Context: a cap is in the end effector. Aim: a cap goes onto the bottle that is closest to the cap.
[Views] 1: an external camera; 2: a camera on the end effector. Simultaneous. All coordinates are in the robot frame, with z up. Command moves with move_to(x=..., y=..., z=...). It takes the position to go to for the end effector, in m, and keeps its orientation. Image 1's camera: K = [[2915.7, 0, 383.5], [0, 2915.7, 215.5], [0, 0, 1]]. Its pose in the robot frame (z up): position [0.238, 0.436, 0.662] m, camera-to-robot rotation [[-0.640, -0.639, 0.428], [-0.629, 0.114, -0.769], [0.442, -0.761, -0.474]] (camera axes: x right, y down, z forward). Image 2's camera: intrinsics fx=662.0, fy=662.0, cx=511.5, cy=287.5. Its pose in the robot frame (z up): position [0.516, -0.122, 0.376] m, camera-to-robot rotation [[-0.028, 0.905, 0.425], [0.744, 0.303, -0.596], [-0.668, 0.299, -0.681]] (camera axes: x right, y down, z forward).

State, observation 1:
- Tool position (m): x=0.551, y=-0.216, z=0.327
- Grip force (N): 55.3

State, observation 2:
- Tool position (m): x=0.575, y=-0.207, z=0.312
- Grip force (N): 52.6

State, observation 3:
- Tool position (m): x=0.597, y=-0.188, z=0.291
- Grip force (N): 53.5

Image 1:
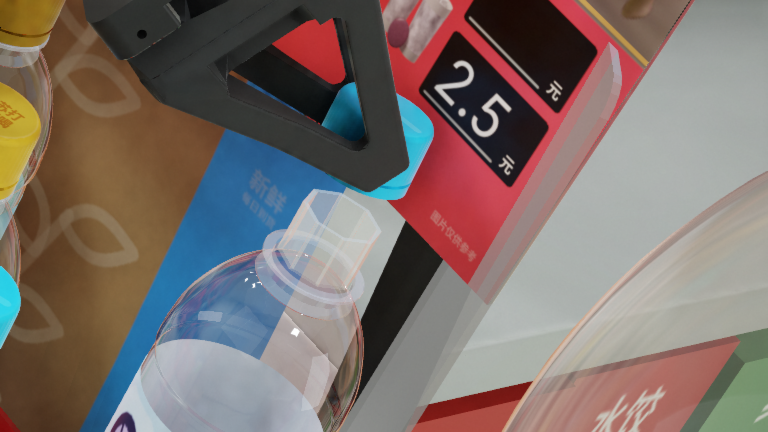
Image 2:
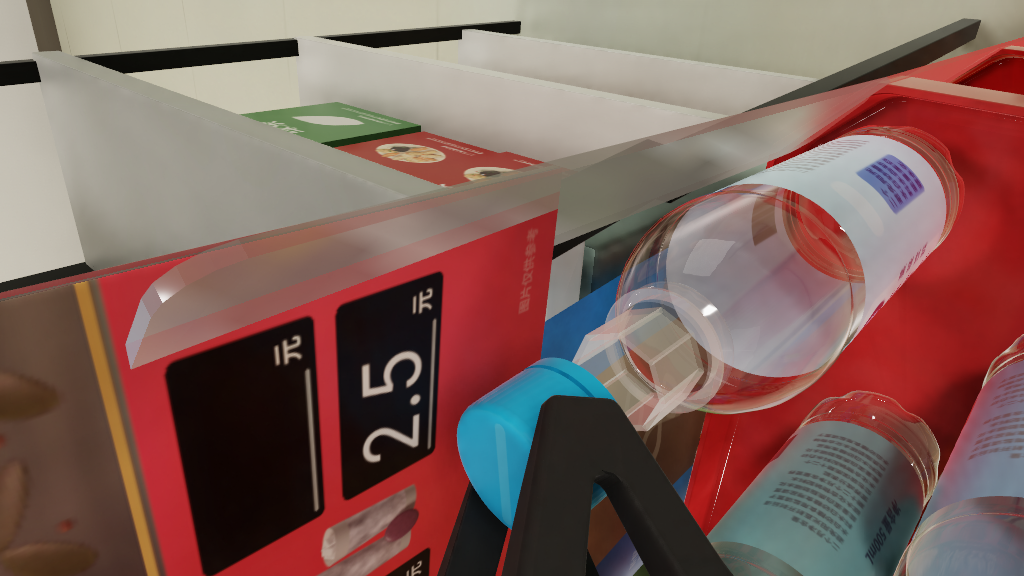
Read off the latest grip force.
53.5 N
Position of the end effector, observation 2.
x=0.575, y=-0.207, z=0.312
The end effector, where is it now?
x=0.597, y=-0.188, z=0.291
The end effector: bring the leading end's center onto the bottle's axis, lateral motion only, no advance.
move_to(x=0.594, y=-0.188, z=0.291)
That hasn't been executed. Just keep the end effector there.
move_to(x=0.597, y=-0.188, z=0.291)
